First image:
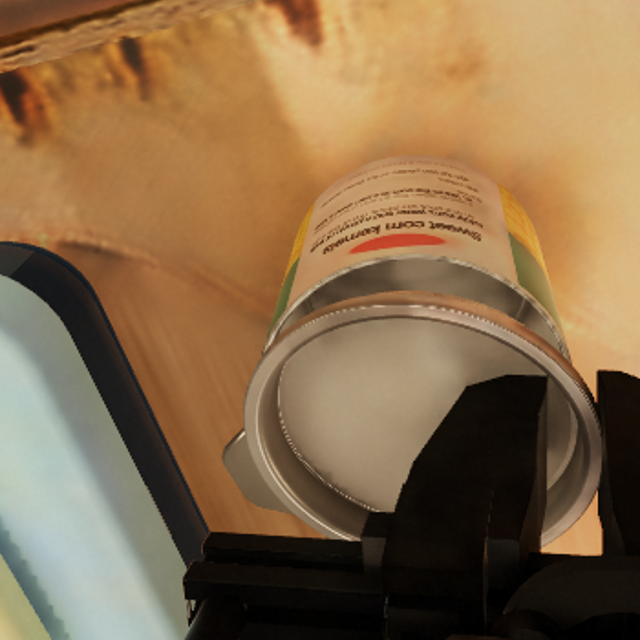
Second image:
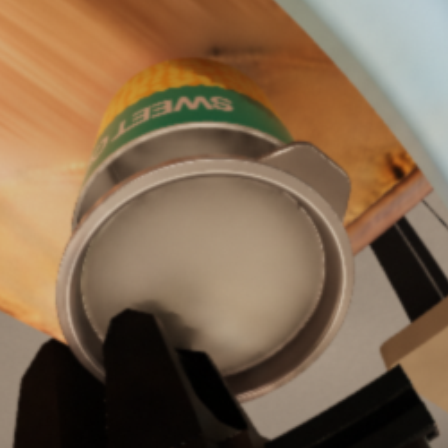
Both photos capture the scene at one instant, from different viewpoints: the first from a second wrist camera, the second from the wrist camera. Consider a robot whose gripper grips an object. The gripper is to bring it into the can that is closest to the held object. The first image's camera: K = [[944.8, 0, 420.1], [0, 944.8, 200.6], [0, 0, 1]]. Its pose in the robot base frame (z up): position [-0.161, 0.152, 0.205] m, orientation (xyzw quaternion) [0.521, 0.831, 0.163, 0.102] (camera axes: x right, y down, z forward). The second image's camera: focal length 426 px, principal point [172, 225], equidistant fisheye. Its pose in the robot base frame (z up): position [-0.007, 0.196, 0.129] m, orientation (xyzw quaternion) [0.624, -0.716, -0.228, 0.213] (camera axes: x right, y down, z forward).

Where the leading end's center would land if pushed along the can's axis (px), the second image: [202, 257]
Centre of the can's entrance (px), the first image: [416, 396]
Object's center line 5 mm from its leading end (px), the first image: [422, 432]
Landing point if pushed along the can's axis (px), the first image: [426, 382]
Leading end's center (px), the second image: [205, 286]
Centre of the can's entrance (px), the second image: [202, 245]

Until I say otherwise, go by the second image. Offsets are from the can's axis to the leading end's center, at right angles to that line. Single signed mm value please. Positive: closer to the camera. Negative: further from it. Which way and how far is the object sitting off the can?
-3.7

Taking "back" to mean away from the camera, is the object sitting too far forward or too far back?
too far back
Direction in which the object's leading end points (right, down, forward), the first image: [0.14, -0.51, 0.85]
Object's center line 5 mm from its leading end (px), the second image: [208, 299]

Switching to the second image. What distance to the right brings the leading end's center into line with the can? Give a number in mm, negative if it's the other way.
0.4
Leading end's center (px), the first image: [426, 412]
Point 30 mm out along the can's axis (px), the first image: [415, 503]
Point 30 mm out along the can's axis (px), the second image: [214, 351]

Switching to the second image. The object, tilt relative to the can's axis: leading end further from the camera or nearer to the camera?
Further

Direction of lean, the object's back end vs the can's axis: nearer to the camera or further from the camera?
Nearer
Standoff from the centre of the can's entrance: 9.7 mm
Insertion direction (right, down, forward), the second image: [-0.02, -0.59, 0.81]

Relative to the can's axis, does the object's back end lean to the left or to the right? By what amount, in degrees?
4 degrees right

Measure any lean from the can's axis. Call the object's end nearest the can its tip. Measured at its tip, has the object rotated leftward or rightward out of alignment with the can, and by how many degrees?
Leftward, 4°
